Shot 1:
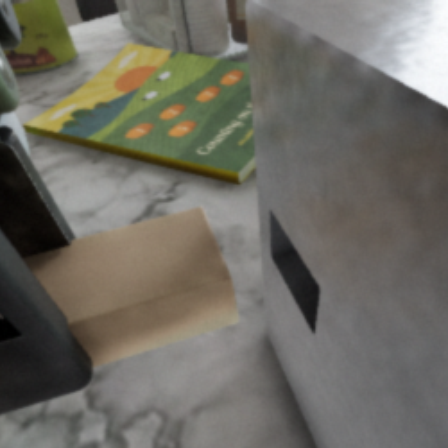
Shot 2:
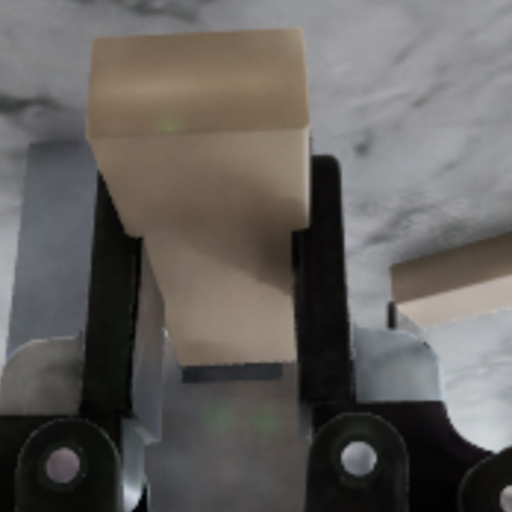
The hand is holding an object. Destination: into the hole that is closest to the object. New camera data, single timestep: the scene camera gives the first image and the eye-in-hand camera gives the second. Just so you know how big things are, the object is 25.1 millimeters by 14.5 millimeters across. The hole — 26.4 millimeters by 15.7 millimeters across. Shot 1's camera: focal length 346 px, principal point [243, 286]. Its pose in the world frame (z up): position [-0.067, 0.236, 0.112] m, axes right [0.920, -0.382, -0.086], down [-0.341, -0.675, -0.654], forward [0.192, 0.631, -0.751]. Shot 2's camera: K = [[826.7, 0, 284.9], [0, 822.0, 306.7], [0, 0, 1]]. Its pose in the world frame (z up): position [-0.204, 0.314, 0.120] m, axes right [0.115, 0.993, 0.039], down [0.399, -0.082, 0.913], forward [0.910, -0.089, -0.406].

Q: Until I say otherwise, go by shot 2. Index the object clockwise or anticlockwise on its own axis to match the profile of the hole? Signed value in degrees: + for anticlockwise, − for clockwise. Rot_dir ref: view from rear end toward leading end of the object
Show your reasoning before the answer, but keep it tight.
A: Across its leading end, its midline runs from [179, 333] to [307, 327]
Matched to the hole, that would run from [179, 332] to [307, 327]
So it's rolled about 1° anticlockwise
=> -1
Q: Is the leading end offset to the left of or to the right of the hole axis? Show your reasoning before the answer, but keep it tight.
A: Leading end at [243, 330], hole at [219, 347]
Gap along the axis ≈ 14.3 mm
Pushed straight in, it lands at [248, 355]
Its miss has a component of 26.2 px to the right
Scale that way ≈ 4.7 px/mm
Offset = 26.2 / 4.7 = 5.6 mm
=> right
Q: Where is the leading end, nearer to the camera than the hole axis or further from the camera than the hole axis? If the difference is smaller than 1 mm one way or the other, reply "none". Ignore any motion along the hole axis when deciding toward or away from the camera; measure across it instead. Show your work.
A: Shot 2: leading end at [243, 330], hole at [219, 347]
Shot 1: leading end at [221, 261], hole at [291, 269]
Let g be the gap along the axis, d the offset away from shot 2's camera, and s the offset to the right in shot 2
s ≈ 5.6 mm
In shot 2 it looks 2.0 mm out along the axis: 0.37 g + 0.93 d - 0.04 s = 2.0
In shot 1 it looks 14.4 mm out along the axis: 0.96 g + 0.17 d + 0.22 s = 14.4
Solving: g = 14.3 mm, d = -3.3 mm
=> nearer
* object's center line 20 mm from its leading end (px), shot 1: [132, 287]
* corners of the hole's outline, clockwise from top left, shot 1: [269, 207], [320, 288], [314, 335], [271, 256]
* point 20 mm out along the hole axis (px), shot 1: [204, 295]
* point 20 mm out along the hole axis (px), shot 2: [208, 310]
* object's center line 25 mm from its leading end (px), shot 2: [233, 273]
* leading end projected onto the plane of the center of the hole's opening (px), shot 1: [280, 244]
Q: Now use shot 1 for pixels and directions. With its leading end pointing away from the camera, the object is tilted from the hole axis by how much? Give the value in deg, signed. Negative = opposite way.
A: 0
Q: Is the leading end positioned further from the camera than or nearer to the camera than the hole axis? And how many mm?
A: further, 2.7 mm
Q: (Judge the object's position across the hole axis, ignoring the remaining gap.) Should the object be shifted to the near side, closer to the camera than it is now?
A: Yes
